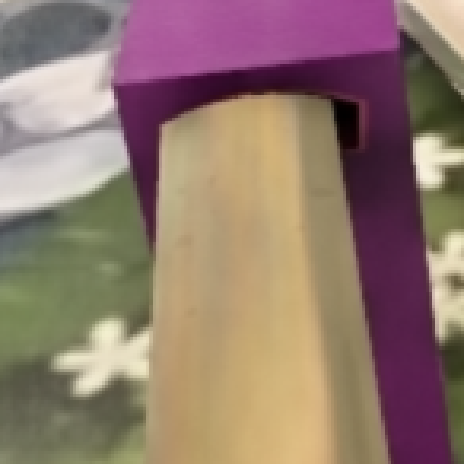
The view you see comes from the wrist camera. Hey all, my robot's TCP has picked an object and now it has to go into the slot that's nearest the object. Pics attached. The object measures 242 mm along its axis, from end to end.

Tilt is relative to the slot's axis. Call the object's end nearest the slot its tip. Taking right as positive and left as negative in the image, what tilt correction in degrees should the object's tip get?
3°
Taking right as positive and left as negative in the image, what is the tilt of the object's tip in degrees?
-3°
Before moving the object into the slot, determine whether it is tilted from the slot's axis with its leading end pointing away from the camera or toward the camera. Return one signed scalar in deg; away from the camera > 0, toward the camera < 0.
0
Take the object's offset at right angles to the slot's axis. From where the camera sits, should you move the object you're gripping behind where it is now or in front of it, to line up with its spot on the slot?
Behind
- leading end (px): (247,119)
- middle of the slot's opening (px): (264,126)
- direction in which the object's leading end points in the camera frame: [-0.10, -0.49, 0.86]
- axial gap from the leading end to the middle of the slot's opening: 2.0 mm
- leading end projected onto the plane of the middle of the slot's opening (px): (248,112)
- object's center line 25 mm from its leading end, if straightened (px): (240,221)
